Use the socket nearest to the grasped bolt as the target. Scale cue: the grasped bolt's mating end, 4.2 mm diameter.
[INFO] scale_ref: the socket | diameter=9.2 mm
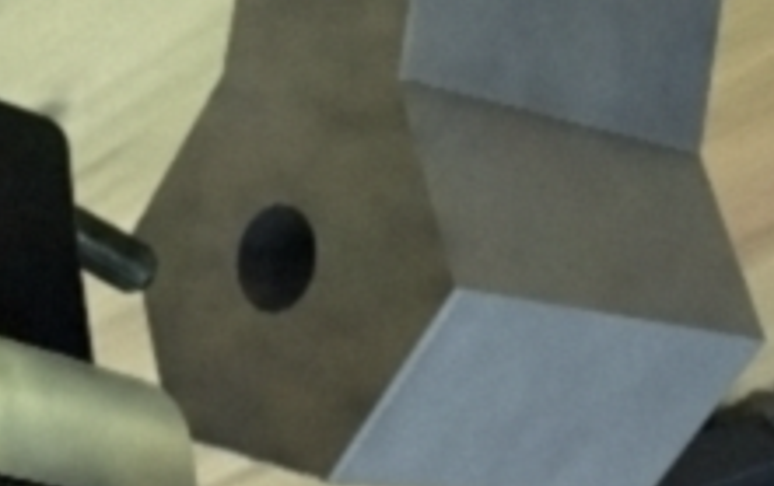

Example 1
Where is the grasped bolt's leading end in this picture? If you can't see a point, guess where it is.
(146, 274)
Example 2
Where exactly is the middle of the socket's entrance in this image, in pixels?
(275, 258)
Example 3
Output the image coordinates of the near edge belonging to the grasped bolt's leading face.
(159, 274)
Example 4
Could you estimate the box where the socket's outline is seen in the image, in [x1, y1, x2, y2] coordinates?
[236, 203, 316, 313]
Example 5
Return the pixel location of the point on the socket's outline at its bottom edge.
(267, 313)
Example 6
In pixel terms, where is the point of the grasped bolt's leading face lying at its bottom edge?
(134, 298)
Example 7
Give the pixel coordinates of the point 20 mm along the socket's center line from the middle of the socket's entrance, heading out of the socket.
(90, 226)
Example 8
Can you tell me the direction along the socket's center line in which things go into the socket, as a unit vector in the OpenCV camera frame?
[0.83, 0.16, 0.54]
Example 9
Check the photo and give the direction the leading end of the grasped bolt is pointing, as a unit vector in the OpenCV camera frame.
[0.83, 0.46, 0.32]
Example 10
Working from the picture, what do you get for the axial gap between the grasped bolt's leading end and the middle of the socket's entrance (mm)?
14.6
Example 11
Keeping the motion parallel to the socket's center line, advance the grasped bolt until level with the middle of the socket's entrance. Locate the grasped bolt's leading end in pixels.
(279, 294)
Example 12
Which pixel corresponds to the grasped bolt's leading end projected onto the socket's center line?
(143, 235)
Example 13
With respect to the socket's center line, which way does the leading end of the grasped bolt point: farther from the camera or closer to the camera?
closer
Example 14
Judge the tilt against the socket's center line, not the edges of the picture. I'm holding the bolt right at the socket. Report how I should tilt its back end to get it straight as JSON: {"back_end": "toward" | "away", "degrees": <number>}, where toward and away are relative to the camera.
{"back_end": "toward", "degrees": 12}
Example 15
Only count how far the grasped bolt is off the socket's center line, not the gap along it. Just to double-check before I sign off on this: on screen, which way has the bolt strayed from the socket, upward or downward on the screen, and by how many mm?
Downward, 3.0 mm
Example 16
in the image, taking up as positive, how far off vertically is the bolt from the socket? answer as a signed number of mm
-3.0 mm
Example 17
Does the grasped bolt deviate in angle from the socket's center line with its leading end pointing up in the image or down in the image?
down
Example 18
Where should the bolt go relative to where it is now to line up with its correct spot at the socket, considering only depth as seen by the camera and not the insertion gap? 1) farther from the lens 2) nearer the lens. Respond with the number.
1
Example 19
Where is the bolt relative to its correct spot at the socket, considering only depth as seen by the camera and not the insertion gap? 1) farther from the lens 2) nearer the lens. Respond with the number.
2
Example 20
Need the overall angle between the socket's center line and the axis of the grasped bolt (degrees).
22
